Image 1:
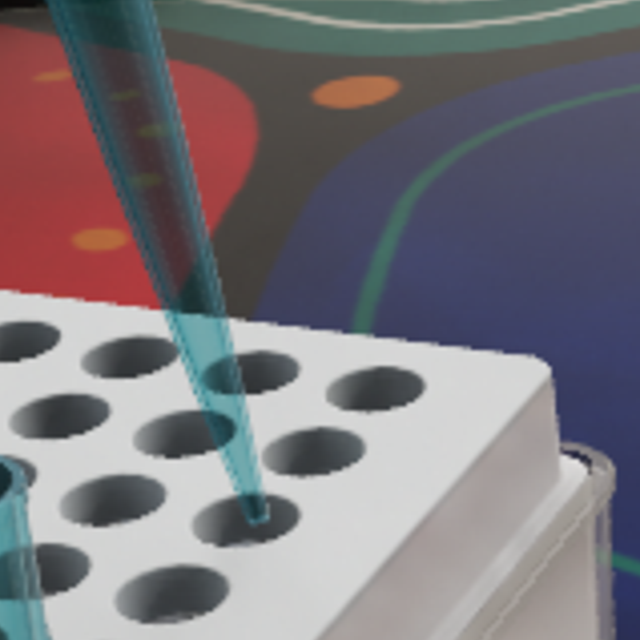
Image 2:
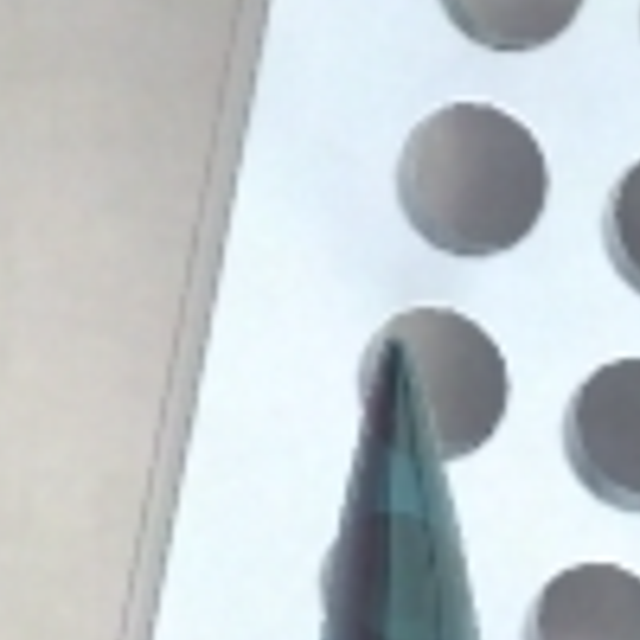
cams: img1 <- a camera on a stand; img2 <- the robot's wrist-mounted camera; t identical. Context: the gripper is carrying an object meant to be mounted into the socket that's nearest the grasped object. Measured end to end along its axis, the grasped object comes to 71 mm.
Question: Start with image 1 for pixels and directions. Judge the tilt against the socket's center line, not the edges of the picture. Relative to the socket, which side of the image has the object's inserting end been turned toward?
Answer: Right
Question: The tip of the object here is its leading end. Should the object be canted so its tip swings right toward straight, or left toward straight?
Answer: Left
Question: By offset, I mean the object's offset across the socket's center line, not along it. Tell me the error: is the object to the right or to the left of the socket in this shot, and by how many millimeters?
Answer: To the right, 0.9 millimeters
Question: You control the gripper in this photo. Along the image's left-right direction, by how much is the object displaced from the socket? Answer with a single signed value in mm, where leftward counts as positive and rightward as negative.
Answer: -0.9 mm
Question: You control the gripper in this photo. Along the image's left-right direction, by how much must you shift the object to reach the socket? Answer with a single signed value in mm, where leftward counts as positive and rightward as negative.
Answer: +0.9 mm
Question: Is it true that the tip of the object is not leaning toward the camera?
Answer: No
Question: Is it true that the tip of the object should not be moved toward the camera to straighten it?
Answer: Yes
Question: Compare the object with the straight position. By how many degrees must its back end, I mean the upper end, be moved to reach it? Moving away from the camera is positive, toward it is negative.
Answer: -12.3°
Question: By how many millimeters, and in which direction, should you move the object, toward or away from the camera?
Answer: 2.2 mm away from the camera
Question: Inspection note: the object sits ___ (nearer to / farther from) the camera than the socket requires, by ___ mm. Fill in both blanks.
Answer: Nearer to, 2.2 mm
